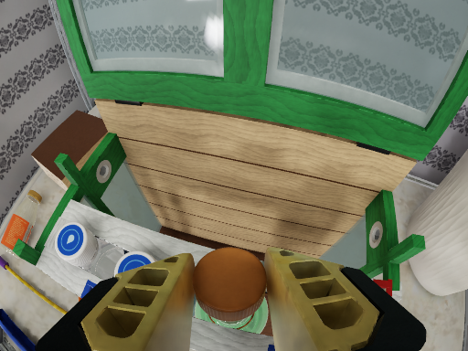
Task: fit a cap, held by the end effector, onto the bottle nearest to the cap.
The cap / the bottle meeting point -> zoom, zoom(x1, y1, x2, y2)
zoom(190, 230, 290, 330)
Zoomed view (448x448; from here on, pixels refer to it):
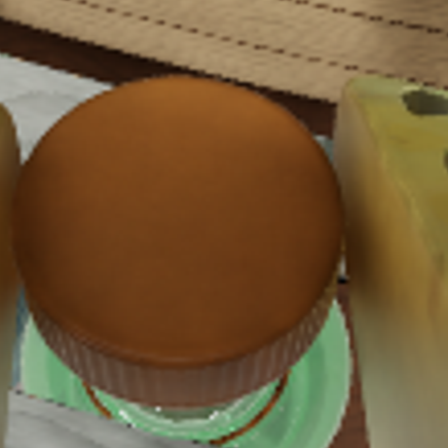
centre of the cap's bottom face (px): [179, 264]
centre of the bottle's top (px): [183, 340]
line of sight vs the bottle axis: 5 degrees
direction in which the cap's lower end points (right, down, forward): [0.00, 0.79, 0.62]
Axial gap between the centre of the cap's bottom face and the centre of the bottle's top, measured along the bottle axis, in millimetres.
Hard to tell from nearly end-on: roughly 27 to 42 mm. A side view would settle it.
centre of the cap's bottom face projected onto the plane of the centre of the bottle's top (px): [179, 305]
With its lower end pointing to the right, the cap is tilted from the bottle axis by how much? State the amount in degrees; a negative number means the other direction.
1
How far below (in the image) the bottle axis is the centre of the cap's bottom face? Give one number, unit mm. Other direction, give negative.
-4.7
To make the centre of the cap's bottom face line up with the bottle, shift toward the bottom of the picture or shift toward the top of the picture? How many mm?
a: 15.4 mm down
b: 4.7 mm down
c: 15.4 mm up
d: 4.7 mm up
b
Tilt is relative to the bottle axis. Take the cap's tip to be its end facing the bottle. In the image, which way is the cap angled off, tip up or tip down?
Tip down
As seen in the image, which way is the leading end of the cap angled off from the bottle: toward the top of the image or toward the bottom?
bottom
